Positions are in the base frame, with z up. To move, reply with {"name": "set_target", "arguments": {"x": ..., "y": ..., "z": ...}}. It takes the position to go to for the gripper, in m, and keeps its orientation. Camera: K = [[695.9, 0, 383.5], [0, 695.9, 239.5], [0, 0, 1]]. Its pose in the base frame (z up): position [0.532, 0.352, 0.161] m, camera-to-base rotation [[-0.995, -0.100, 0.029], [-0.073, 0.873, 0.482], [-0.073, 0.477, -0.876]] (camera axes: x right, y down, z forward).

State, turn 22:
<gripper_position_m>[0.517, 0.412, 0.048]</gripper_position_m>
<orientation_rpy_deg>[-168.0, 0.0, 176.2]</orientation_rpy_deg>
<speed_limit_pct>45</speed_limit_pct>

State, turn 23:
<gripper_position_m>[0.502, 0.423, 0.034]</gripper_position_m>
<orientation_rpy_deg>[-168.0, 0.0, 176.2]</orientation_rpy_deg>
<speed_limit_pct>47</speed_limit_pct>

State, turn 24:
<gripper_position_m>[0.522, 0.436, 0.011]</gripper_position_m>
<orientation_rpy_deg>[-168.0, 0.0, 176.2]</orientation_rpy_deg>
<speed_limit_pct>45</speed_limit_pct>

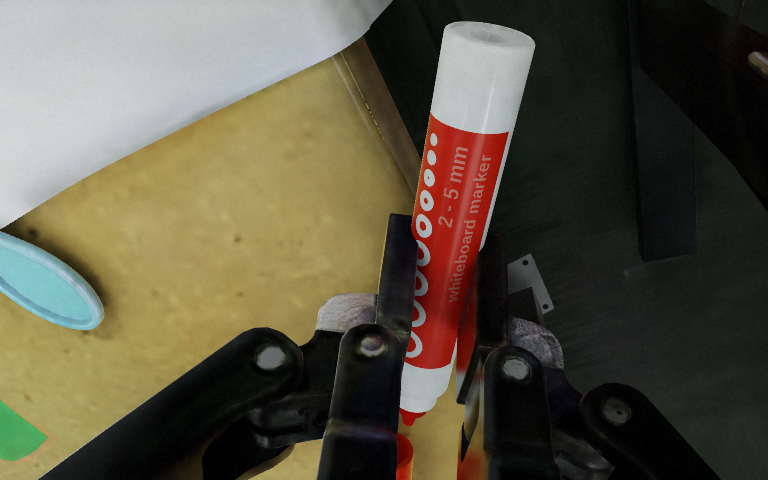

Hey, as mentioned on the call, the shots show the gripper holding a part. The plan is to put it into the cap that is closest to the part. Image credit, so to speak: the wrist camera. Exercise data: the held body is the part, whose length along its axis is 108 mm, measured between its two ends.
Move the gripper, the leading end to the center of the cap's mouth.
{"name": "set_target", "arguments": {"x": 0.527, "y": 0.454, "z": 0.004}}
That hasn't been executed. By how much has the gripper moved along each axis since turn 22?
[0.005, 0.024, -0.037]
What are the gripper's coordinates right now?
[0.522, 0.436, 0.011]
